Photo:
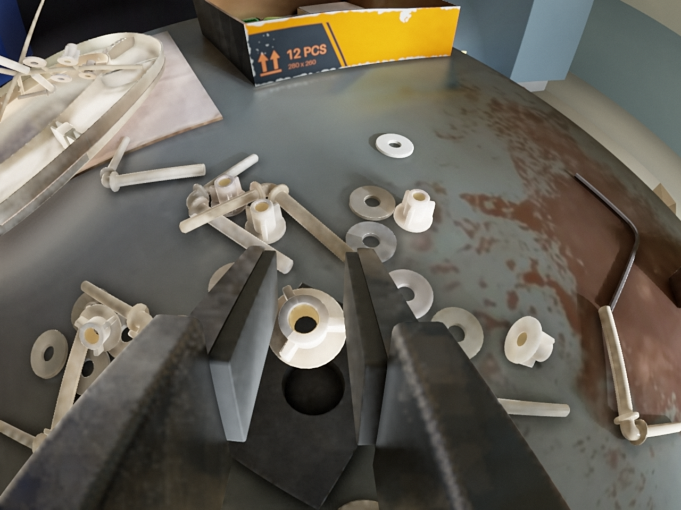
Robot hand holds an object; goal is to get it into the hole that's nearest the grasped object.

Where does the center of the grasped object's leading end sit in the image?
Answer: (306, 328)
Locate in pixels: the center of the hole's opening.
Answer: (313, 384)
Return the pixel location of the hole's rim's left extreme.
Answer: (281, 387)
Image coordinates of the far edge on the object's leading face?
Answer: (302, 289)
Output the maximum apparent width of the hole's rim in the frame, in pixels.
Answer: 63 px
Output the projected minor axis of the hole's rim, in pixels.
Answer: 59 px
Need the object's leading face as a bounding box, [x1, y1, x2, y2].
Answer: [266, 289, 346, 368]
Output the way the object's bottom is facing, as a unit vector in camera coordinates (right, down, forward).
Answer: [-0.07, 0.34, 0.94]
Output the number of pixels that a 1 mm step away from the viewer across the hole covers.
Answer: 2.4
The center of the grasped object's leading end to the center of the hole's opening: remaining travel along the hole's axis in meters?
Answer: Can't tell exactly from nearly end-on: about 0.0290 to 0.0430 m. A look from the side would settle it.
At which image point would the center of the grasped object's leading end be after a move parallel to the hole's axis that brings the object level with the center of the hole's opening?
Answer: (310, 367)
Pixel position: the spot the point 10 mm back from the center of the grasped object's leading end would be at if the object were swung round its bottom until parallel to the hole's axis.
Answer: (304, 313)
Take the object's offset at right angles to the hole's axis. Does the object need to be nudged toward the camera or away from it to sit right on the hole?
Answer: Toward it
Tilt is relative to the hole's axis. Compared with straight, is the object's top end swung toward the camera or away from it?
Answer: The top end is swung toward the camera.
